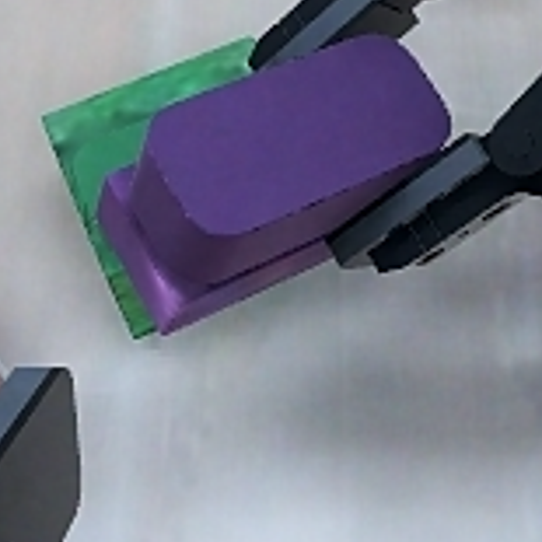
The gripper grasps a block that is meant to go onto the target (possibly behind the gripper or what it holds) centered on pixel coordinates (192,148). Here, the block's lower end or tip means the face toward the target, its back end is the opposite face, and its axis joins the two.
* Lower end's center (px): x=256, y=219
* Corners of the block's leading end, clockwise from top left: x=92, y=213, x=337, y=116, x=406, y=224, x=161, y=338
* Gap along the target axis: 14.1 mm
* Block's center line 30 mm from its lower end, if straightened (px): x=242, y=141
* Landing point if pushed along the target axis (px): x=261, y=250
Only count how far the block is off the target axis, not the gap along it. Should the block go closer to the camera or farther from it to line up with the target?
Farther
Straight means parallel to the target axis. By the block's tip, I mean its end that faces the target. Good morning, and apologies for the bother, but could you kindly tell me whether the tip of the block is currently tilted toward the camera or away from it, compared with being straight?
Away
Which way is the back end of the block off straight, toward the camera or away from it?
Toward the camera, by 7°.
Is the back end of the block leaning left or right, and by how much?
Right, 18°
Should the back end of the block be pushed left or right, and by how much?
Left, 18°
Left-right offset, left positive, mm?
-10.7 mm
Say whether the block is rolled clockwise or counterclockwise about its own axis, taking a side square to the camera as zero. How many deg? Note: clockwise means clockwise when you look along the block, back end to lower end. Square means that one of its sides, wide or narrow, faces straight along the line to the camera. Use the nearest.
Clockwise, 34°
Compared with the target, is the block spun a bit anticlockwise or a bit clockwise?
anticlockwise
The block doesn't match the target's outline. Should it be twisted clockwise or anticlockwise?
clockwise
